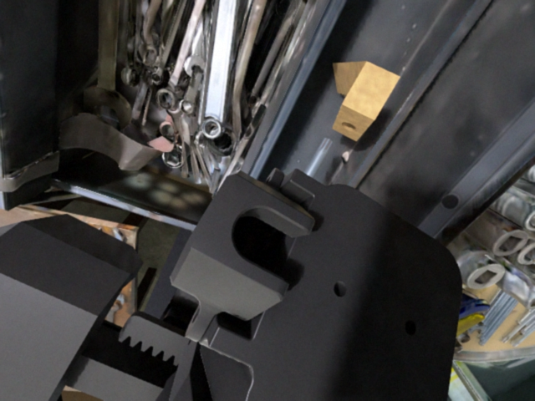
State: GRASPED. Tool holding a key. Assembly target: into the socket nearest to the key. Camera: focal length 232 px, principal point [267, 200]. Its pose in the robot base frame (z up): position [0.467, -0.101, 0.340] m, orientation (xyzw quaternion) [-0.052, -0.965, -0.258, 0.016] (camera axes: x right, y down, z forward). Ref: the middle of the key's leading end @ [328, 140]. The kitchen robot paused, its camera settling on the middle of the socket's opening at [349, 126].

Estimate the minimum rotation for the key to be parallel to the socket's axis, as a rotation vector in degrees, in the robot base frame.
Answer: [-4, 2, 2]

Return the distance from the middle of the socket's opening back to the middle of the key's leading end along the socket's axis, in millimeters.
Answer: 13.8 mm

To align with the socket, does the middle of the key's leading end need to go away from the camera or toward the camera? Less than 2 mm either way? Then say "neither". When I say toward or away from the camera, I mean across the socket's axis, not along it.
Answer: toward

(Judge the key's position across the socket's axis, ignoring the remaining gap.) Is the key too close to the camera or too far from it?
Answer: Too far

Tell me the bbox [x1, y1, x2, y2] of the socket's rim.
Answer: [341, 122, 356, 131]

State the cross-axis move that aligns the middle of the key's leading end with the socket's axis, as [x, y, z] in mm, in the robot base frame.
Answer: [-5.8, 1.2, 6.9]

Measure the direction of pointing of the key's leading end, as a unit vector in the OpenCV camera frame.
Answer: [0.51, -0.86, 0.04]

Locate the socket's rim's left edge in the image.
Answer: [341, 123]

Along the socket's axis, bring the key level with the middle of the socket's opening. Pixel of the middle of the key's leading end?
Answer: [338, 124]
